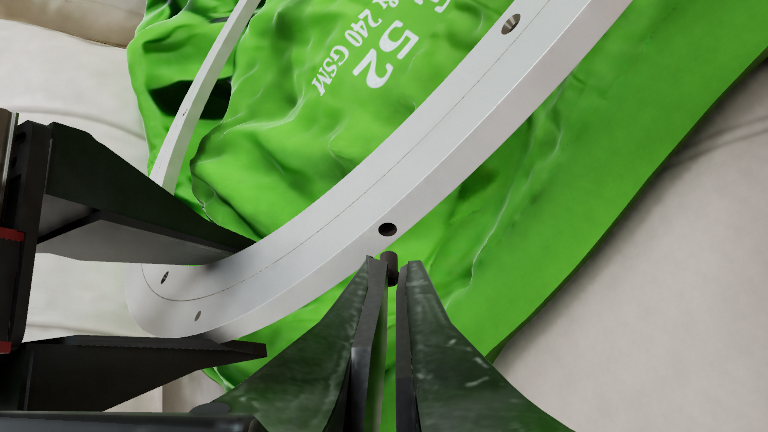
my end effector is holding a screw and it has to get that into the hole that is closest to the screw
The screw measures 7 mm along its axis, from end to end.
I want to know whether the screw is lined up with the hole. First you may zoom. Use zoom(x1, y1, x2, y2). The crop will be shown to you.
zoom(330, 190, 430, 290)
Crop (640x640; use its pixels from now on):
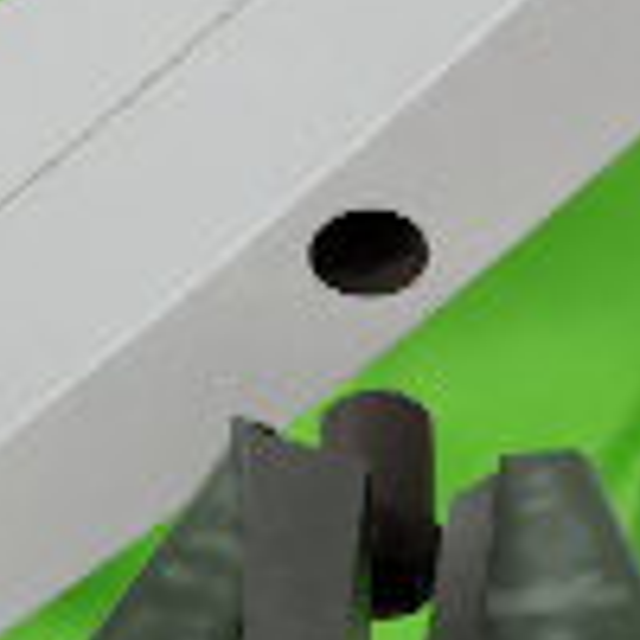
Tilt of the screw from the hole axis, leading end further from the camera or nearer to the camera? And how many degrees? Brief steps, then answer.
If it were straight, the screw would be seen about 45° from end-on
It's seen about 48° from end-on
Its back end leans 48 - 45 = 3° further from the camera, so its leading end points nearer to the camera
=> Nearer, 3°
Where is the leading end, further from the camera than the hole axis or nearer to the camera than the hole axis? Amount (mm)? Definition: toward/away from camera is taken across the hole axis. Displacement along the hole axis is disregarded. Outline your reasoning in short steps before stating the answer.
Leading end at (375, 429), hole at (369, 253)
Gap along the axis ≈ 8.5 mm
Pushed straight in, it lands at (369, 265)
Its miss has a component of 11.9 px further from the camera
Scale that way ≈ 19.96 px/mm
Offset = 11.9 / 19.96 = 0.6 mm
=> Further, 0.6 mm
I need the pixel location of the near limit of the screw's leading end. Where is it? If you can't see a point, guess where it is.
(373, 389)
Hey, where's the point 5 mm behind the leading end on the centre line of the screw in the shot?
(377, 537)
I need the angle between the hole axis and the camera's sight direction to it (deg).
43°
